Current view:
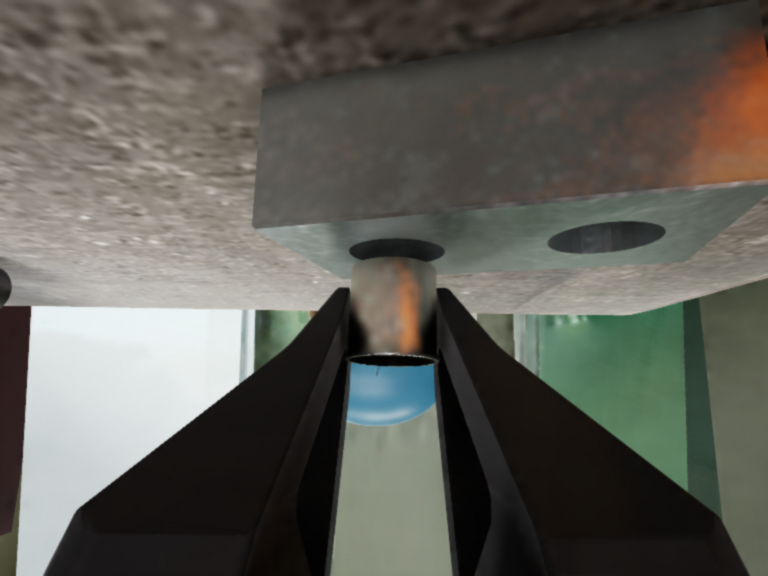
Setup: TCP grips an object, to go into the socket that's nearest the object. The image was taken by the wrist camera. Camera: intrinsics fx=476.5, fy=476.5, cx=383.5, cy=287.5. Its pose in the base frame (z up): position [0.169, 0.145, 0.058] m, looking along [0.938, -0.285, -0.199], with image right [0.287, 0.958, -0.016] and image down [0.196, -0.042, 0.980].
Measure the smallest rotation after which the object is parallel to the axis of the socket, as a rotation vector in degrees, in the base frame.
[1, 4, 0]
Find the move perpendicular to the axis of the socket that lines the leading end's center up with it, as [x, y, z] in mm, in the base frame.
[-2.8, 1.4, 0.0]
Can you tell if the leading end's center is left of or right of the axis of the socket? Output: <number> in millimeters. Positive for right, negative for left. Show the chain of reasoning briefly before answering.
Leading end at (393, 270), socket at (396, 252)
Gap along the axis ≈ 3.3 mm
Pushed straight in, it lands at (394, 256)
Its miss has a component of 2.7 px left
Scale that way ≈ 4.46 px/mm
Offset = 2.7 / 4.46 = 0.6 mm
Final answer: -0.6
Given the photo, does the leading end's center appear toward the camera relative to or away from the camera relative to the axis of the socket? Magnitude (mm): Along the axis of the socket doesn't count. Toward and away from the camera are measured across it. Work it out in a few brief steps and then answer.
Leading end at (393, 270), socket at (396, 252)
Gap along the axis ≈ 3.3 mm
Pushed straight in, it lands at (394, 256)
Its miss has a component of 3.7 px away from the camera
Scale that way ≈ 1.2 px/mm
Offset = 3.7 / 1.2 = 3.1 mm
Final answer: away, 3.1 mm
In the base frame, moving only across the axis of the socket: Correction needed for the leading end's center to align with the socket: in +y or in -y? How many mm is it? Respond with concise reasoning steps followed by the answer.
Move right ≈ 0.6 mm, along [0.27, 0.96, 0.00]
Move away from the camera ≈ -3.1 mm, along [0.96, -0.27, 0.00]
y: 0.6 × 0.96 + -3.1 × -0.27 = 1.4 mm
Final answer: +y, 1.4 mm
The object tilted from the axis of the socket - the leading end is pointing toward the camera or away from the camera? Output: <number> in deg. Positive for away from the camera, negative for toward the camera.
4
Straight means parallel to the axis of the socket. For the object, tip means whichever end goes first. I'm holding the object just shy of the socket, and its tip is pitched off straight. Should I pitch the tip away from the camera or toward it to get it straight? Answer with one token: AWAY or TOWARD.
TOWARD
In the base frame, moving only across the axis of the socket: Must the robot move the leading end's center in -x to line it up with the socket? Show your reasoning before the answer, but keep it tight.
Move right ≈ 0.6 mm, along [0.27, 0.96, 0.00]
Move away from the camera ≈ -3.1 mm, along [0.96, -0.27, 0.00]
x: 0.6 × 0.27 + -3.1 × 0.96 = -2.8 mm
Final answer: yes
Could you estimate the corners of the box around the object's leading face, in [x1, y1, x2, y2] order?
[351, 256, 436, 282]
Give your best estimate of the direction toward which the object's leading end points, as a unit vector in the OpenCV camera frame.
[0.03, -0.96, 0.27]
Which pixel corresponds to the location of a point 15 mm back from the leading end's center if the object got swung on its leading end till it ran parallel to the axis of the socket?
(393, 336)
